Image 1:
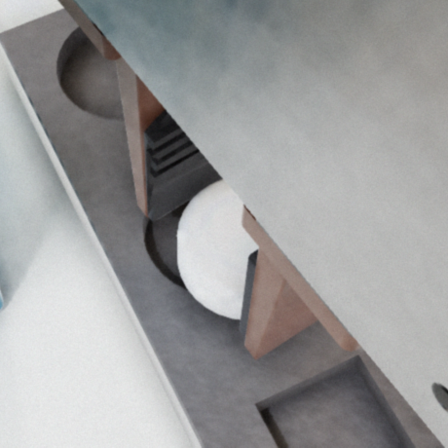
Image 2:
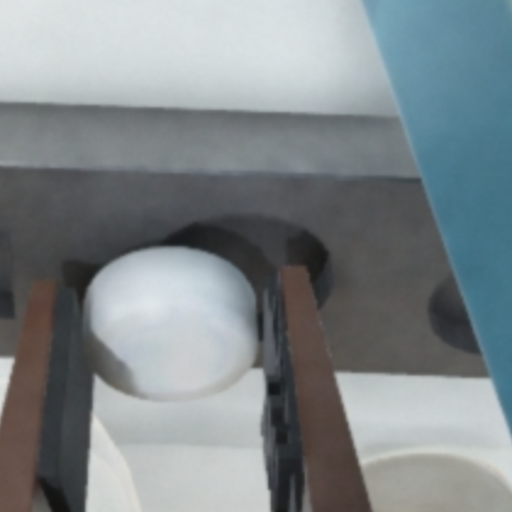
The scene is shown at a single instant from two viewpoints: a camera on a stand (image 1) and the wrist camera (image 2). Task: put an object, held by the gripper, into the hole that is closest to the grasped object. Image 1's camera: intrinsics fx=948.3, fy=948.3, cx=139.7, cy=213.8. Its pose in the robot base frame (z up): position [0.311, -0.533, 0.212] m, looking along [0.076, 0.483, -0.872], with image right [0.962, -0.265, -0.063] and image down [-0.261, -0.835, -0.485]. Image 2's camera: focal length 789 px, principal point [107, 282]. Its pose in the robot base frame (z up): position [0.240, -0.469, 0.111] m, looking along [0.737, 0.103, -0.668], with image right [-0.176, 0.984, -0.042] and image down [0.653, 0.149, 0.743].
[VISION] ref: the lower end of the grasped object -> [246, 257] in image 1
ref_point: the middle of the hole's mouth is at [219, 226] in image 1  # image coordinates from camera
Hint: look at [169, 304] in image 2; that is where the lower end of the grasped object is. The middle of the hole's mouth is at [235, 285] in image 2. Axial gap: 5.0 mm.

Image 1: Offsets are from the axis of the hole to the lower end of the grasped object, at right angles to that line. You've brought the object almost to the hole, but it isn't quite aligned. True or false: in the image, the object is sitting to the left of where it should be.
False
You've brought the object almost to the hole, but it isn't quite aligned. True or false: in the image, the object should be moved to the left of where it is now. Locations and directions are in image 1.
True
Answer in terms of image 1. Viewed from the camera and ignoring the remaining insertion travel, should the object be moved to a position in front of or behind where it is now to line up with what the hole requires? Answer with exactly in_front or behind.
behind
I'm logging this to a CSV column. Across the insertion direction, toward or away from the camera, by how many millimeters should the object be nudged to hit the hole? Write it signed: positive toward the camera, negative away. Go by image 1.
-10.5
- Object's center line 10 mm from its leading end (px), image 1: [248, 237]
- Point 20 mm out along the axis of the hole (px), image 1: [219, 183]
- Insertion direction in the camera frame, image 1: [0.06, 0.48, 0.87]
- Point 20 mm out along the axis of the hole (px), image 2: [242, 371]
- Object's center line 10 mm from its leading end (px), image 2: [169, 347]
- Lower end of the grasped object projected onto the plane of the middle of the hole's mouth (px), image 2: [169, 284]
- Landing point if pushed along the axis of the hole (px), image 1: [245, 267]
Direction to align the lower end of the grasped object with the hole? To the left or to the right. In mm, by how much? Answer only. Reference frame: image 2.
Right, 12.5 mm
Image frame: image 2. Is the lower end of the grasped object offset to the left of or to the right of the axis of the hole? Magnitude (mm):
Left, 12.5 mm
